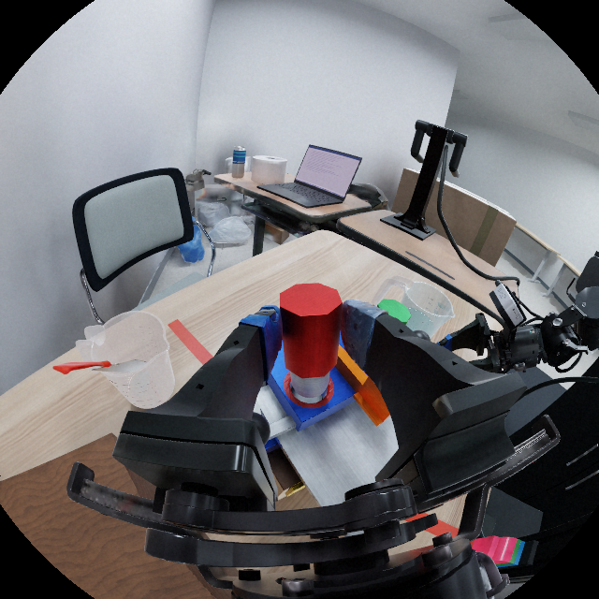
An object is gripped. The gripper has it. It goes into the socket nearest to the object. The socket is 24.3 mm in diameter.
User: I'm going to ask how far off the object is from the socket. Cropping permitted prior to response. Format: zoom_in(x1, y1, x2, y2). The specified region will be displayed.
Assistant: zoom_in(230, 260, 420, 450)
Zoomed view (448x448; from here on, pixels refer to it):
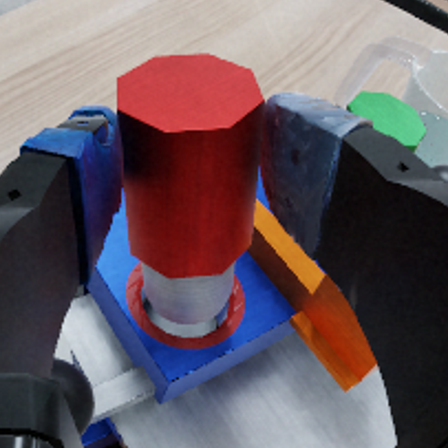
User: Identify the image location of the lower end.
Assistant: [188, 294]
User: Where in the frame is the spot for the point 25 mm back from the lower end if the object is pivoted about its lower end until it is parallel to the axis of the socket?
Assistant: [207, 238]
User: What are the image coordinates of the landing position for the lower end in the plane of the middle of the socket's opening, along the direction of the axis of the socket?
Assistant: [184, 303]
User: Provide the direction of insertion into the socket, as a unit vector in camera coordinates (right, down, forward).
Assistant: [-0.15, 0.77, 0.62]
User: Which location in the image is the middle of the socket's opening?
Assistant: [186, 295]
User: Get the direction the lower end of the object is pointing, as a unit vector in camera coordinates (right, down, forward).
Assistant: [0.03, 0.85, 0.53]
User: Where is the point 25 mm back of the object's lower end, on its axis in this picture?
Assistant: [188, 228]
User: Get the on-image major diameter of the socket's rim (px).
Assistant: 94
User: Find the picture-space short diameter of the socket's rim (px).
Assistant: 78
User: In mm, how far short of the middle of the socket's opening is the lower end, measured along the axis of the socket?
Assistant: 5.0 mm
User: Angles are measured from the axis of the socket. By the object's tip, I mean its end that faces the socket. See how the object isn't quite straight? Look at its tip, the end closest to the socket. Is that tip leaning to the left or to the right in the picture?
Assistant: Right
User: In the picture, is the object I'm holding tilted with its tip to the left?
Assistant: No
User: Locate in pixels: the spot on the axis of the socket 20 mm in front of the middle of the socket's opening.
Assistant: [201, 254]
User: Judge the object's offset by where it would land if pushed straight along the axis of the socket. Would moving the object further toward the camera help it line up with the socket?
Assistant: No
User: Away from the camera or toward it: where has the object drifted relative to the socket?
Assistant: Toward it
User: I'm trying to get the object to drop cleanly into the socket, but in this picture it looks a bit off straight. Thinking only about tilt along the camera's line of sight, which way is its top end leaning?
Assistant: Away from the camera
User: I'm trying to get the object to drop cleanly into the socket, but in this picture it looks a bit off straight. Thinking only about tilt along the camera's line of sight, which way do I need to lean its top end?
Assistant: Toward the camera
